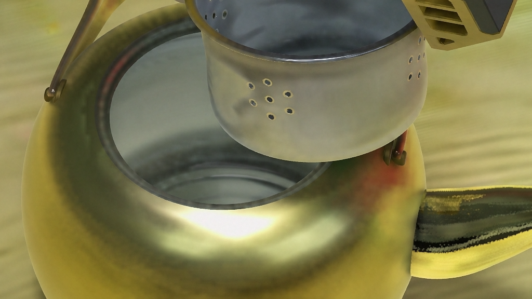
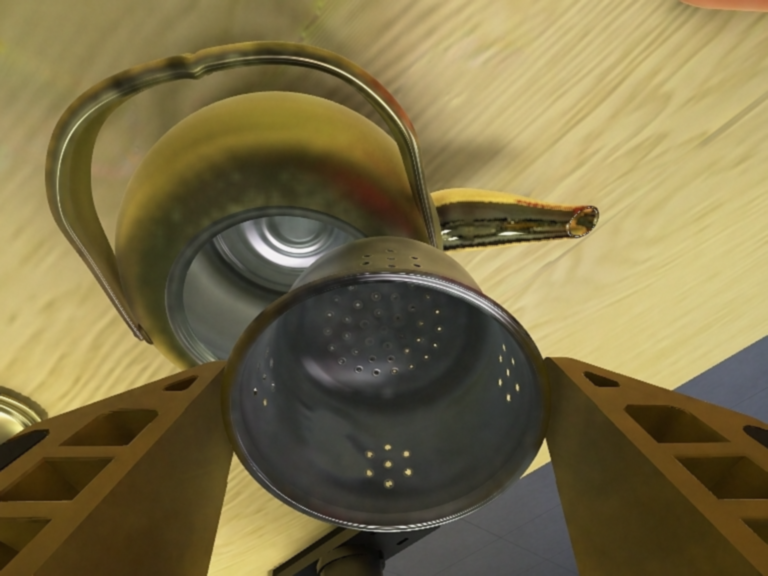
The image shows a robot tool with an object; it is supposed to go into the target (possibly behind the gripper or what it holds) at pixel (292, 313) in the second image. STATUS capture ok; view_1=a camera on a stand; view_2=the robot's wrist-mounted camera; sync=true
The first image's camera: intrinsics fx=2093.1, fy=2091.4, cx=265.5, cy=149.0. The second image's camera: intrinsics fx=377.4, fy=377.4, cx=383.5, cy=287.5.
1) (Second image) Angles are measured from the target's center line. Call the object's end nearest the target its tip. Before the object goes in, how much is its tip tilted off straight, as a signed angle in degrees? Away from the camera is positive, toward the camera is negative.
+9°
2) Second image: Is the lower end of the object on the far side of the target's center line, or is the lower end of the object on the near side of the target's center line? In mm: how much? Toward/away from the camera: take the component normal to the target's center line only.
near side, 1 mm
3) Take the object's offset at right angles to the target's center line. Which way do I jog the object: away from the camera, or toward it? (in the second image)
away
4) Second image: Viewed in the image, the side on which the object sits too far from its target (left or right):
Right
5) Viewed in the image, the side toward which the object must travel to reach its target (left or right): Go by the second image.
Left
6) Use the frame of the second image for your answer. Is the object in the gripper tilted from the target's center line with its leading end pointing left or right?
right
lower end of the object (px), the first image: (319, 102)
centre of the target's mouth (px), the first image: (224, 108)
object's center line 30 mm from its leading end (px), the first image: (313, 20)
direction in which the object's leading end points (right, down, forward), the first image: [0.07, 0.78, 0.62]
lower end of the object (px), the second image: (385, 328)
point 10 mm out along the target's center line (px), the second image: (290, 330)
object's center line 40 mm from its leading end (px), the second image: (387, 414)
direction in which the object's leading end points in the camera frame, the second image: [-0.01, -0.40, 0.92]
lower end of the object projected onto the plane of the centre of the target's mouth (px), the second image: (378, 301)
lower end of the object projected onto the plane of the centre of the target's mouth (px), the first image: (318, 135)
